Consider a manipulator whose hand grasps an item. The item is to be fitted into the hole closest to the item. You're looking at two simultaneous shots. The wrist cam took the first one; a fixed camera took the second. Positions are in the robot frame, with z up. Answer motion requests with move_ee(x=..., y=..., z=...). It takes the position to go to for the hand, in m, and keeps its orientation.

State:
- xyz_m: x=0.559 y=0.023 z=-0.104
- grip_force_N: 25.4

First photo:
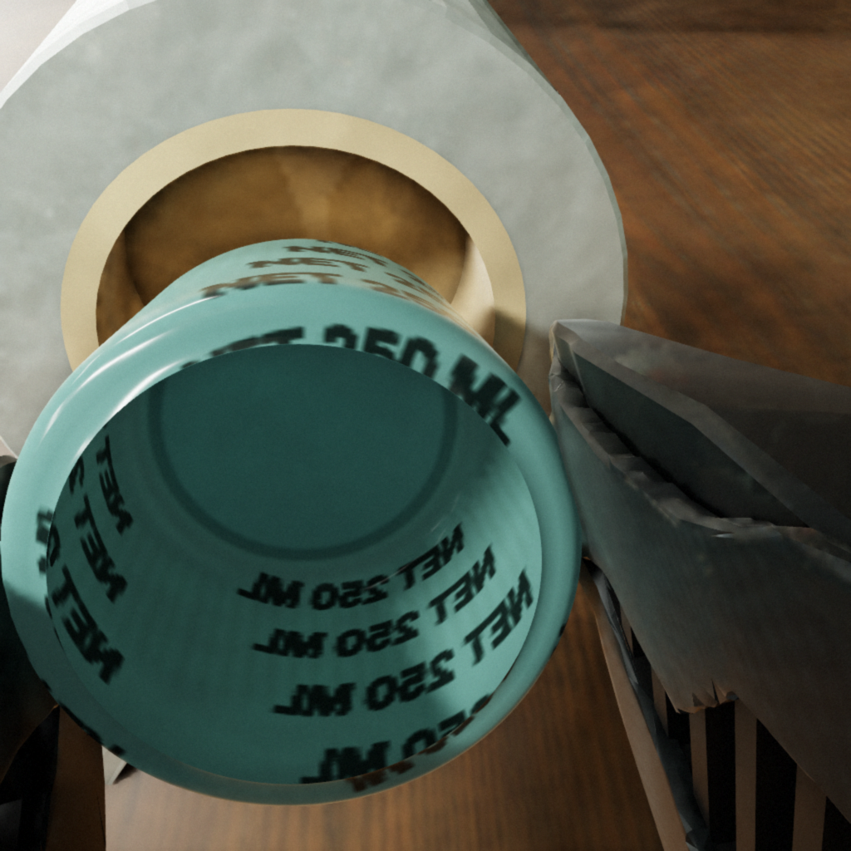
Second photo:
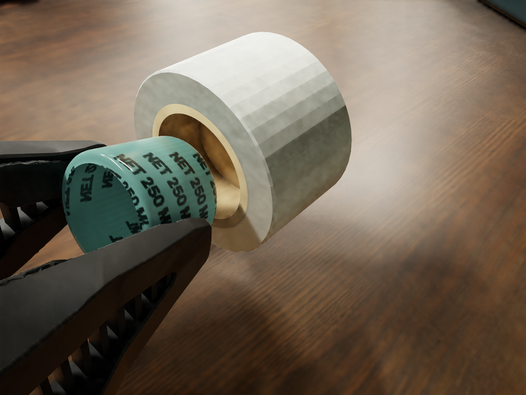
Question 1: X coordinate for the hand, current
0.559 m
